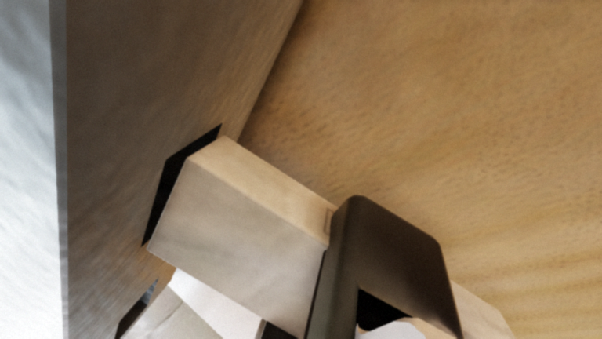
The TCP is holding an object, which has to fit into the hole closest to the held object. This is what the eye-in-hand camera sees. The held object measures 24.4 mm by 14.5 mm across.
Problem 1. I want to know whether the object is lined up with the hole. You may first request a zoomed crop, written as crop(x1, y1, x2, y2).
crop(60, 0, 360, 300)
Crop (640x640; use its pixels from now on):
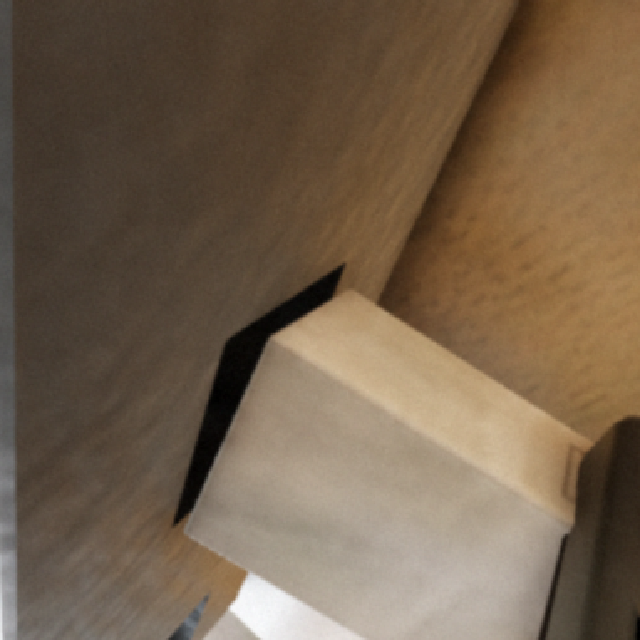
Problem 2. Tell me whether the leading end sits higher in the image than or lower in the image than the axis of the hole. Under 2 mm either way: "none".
none
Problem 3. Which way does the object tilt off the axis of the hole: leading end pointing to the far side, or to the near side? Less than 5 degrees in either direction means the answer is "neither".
neither
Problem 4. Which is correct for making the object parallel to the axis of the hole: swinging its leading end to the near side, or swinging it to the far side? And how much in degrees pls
1 degree to the far side
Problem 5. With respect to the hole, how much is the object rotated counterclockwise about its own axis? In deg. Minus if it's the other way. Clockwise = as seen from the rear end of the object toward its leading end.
-9
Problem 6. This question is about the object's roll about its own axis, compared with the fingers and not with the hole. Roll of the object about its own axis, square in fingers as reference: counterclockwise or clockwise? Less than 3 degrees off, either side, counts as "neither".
clockwise
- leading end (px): (267, 406)
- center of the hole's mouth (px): (258, 396)
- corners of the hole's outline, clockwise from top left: (225, 340), (347, 261), (277, 429), (171, 529)
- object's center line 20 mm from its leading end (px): (442, 514)
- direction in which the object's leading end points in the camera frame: [-0.84, -0.54, -0.07]
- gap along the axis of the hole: 1 mm
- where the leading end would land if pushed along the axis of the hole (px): (254, 398)
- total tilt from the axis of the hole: 2 degrees
